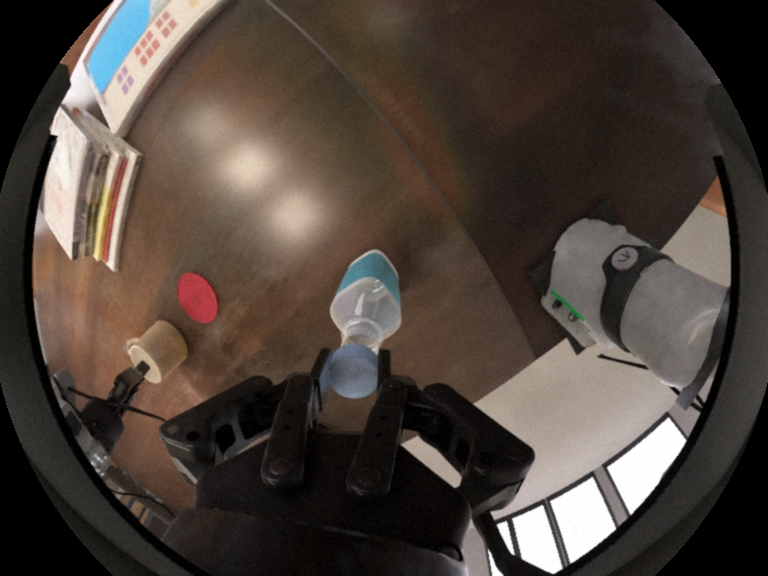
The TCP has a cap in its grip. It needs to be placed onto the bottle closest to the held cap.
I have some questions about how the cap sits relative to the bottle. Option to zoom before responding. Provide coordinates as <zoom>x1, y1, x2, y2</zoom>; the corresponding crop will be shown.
<zoom>290, 290, 390, 390</zoom>
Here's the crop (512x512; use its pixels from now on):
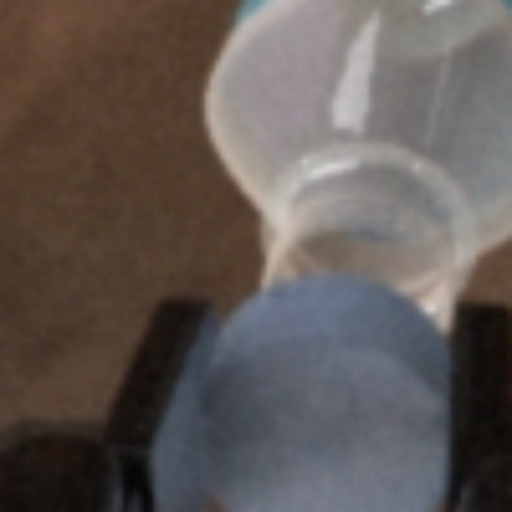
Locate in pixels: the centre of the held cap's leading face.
(334, 387)
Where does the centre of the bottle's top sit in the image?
(357, 302)
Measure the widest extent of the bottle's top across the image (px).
192
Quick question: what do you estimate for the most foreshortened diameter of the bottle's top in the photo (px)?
153
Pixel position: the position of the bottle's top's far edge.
(344, 376)
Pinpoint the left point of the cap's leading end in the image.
(210, 363)
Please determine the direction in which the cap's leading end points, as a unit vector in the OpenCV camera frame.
[-0.02, -0.19, 0.98]
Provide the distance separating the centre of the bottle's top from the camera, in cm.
19.4 cm
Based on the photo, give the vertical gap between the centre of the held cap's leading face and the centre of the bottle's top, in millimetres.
24.1
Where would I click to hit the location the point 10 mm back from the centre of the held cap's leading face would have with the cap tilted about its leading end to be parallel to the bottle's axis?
(325, 440)
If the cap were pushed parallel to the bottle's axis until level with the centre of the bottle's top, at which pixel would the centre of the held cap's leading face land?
(354, 276)
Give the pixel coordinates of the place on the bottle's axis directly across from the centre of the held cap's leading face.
(338, 414)
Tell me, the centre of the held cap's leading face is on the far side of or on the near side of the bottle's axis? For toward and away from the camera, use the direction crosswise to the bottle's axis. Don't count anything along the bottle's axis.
near side
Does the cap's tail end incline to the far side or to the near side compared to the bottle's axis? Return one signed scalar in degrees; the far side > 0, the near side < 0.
-12.1
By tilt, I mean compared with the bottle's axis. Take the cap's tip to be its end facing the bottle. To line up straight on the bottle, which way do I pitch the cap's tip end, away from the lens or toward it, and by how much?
Toward the lens, 12.1°
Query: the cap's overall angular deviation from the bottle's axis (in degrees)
12.1
